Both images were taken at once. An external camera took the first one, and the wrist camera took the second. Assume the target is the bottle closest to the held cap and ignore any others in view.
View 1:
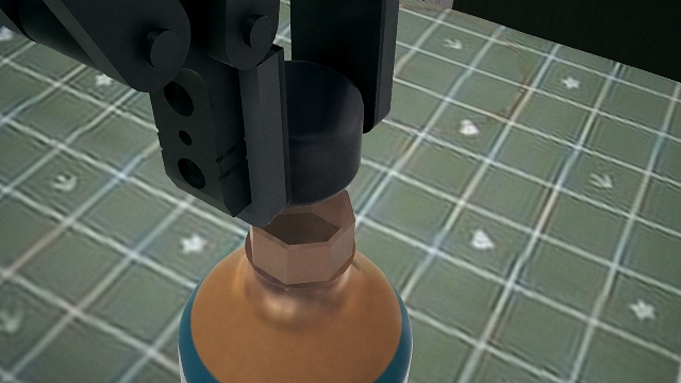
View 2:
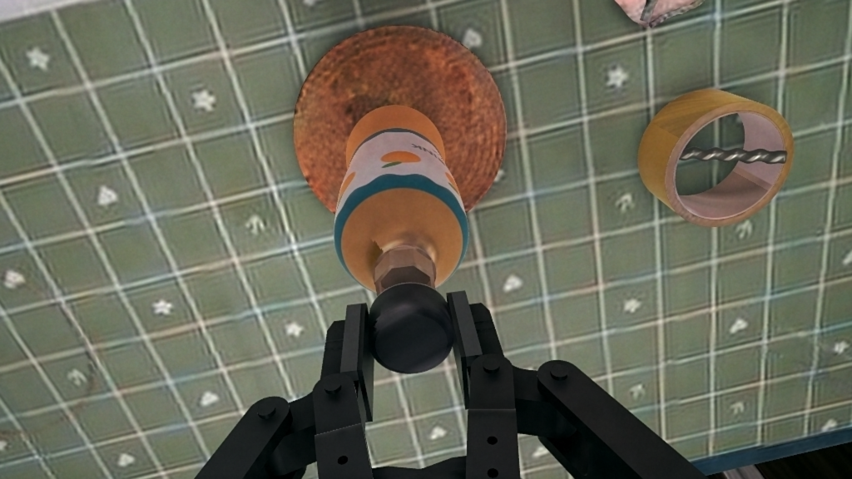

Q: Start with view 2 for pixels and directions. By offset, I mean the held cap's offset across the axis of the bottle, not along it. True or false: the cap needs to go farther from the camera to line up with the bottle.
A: False
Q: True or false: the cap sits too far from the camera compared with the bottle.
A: True
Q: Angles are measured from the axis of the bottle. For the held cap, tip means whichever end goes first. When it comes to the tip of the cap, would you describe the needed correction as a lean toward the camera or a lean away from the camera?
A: Away
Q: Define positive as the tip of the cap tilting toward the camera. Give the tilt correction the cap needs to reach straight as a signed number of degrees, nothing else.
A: -4
